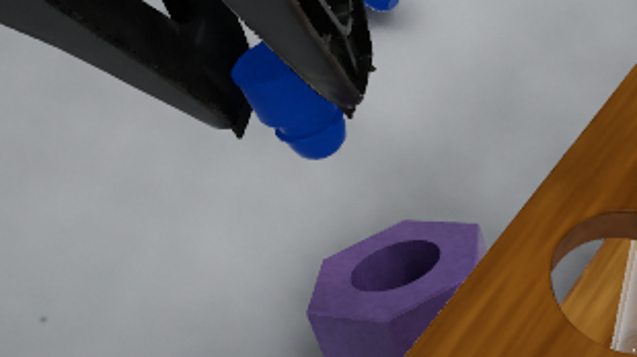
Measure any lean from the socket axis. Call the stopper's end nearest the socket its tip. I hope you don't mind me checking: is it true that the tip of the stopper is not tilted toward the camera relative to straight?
Yes
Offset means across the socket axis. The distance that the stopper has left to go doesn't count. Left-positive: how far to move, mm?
-4.9 mm
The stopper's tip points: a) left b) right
b
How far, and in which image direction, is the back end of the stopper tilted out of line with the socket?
6° to the left
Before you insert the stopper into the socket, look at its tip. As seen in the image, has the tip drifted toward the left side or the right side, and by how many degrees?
The right side, 6 degrees
